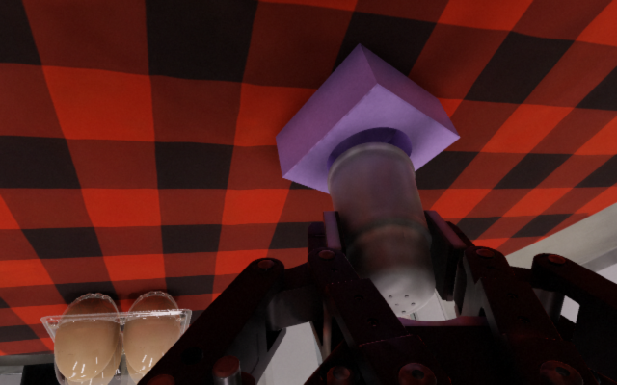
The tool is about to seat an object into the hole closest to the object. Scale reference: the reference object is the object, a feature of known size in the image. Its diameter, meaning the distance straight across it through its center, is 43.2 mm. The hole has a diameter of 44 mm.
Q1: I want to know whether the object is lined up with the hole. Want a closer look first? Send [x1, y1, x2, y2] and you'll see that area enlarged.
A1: [210, 70, 520, 380]
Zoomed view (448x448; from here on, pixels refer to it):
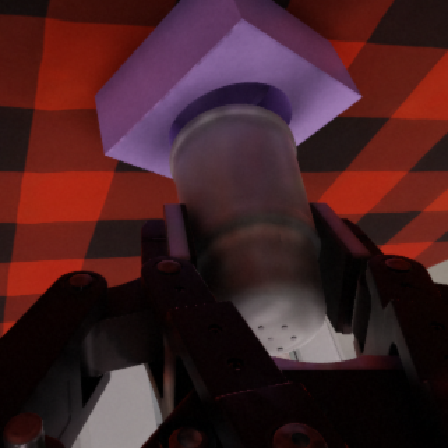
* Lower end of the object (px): [231, 155]
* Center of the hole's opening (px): [230, 129]
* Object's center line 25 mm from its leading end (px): [242, 204]
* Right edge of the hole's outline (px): [292, 107]
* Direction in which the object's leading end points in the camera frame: [-0.01, -0.64, 0.76]
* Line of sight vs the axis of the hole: 52 degrees
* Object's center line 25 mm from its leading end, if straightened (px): [252, 215]
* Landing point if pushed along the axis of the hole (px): [225, 137]
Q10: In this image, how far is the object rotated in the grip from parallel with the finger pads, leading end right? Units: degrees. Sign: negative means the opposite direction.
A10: 0
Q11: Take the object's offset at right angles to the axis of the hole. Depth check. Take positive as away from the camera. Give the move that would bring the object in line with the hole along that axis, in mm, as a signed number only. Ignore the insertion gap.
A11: -3.8
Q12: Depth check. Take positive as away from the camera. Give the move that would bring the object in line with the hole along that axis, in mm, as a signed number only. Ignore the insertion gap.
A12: -3.8
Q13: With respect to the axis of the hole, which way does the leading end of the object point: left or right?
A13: Right
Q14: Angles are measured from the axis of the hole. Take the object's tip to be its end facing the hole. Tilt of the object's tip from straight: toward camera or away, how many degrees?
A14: Away, 16°
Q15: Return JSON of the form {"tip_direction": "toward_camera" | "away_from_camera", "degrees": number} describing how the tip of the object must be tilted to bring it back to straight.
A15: {"tip_direction": "toward_camera", "degrees": 16}
